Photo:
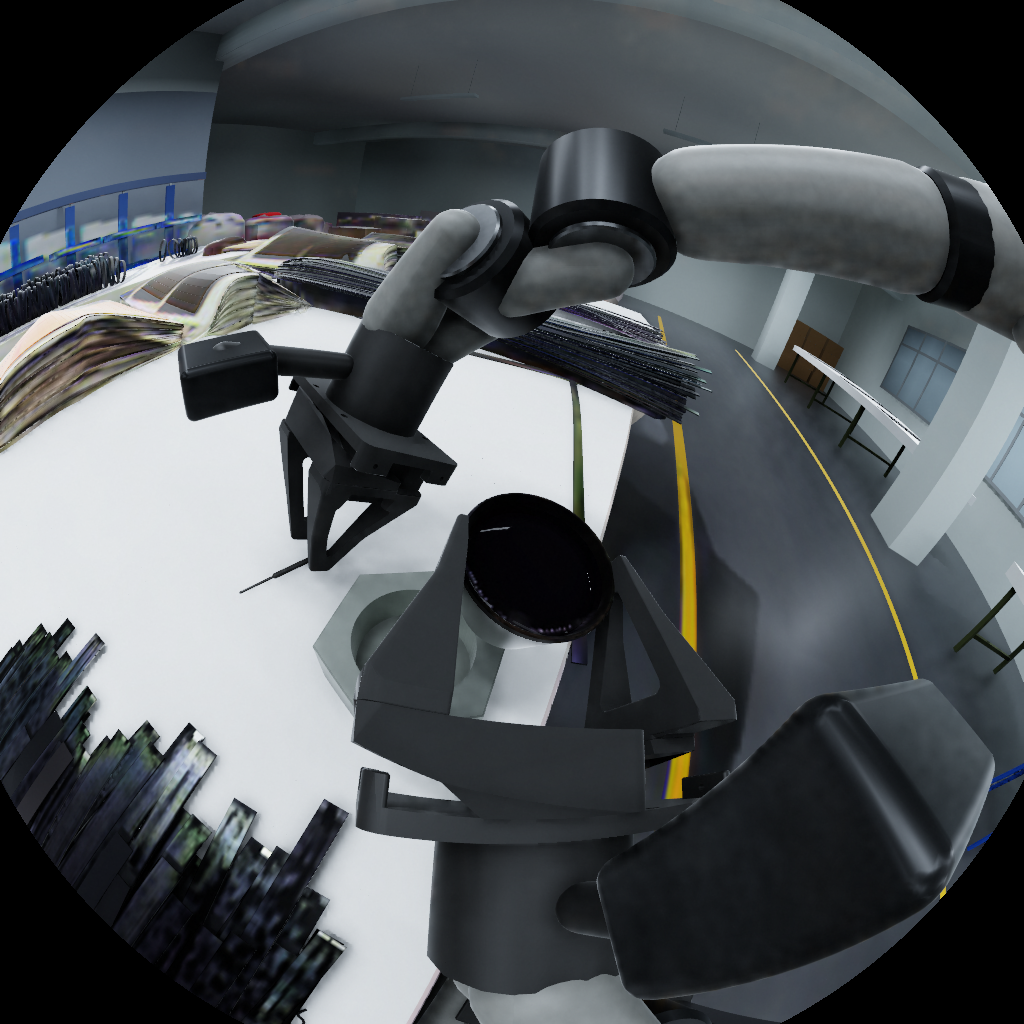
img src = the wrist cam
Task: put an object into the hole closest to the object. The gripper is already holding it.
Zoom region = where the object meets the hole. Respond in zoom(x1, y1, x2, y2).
zoom(240, 500, 640, 900)
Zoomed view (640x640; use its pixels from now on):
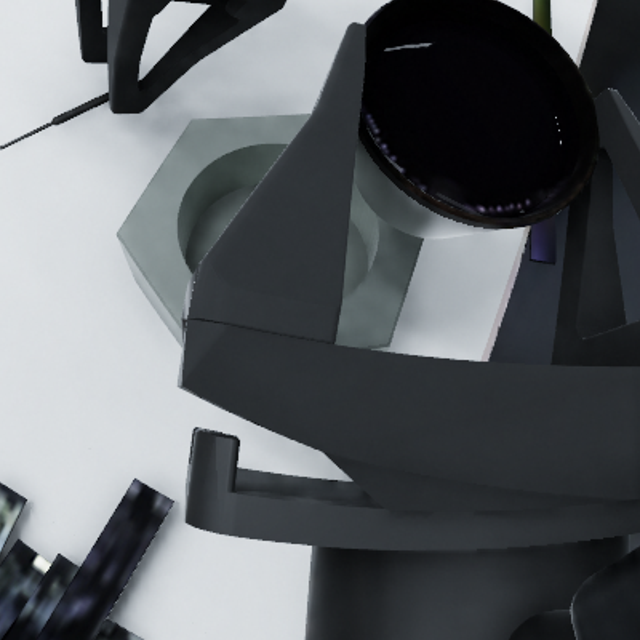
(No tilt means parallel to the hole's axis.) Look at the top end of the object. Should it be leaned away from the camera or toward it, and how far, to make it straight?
Away from the camera, 7.3 degrees
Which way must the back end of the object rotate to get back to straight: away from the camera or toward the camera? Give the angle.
Away from the camera, 7.3°
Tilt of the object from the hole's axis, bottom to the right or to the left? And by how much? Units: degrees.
left, 9.7°
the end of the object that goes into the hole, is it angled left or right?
left
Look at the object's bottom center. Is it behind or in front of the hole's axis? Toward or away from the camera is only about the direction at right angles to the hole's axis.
behind
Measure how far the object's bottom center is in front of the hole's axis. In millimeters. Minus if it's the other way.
-12.7
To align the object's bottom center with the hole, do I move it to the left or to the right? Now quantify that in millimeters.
left, 38.9 mm
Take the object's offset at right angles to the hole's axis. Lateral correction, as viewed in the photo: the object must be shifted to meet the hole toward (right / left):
Left
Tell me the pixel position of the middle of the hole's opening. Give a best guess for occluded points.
(278, 224)
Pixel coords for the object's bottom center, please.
(424, 167)
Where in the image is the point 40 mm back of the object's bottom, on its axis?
(482, 95)
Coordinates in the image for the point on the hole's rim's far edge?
(299, 146)
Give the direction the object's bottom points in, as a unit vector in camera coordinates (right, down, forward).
[-0.36, 0.61, 0.71]
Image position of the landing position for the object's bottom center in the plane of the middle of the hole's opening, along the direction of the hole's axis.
(407, 216)
